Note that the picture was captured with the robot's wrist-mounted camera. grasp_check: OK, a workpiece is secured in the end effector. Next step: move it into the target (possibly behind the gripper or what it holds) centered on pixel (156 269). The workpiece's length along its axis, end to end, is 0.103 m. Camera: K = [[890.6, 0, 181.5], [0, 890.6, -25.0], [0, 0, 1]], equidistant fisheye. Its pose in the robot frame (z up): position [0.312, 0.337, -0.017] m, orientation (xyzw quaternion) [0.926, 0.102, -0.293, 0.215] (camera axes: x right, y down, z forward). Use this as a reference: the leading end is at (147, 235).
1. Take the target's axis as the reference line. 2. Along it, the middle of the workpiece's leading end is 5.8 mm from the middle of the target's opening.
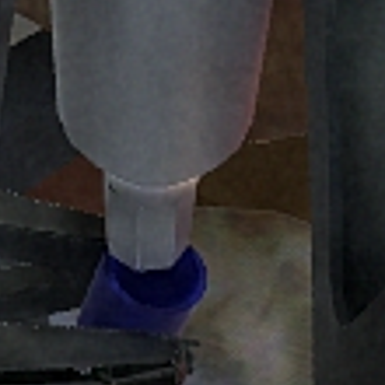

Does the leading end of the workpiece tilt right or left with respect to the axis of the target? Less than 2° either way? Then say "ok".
right

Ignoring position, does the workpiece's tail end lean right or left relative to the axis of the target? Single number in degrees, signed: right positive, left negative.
-11.5

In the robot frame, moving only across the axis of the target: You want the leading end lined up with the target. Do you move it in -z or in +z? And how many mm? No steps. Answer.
-z, 0.2 mm

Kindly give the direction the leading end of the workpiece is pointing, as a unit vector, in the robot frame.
[-0.13, -0.97, -0.19]

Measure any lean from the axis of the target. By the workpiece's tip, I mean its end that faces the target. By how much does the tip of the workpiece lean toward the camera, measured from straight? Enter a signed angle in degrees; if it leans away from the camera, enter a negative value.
-10.3°

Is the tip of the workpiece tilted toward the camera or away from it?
away

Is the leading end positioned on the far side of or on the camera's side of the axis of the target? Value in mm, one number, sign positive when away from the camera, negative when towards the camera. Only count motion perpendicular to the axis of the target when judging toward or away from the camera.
1.0

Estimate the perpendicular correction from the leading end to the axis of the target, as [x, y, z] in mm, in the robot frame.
[3.7, -1.0, -0.2]

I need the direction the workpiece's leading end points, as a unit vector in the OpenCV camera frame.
[-0.05, 0.76, 0.65]

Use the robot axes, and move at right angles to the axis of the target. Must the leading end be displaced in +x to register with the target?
yes

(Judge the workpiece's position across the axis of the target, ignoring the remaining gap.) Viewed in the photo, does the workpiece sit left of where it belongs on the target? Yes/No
Yes

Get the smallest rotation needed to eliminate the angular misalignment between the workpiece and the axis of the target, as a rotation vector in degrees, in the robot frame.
[-13, 3, -8]
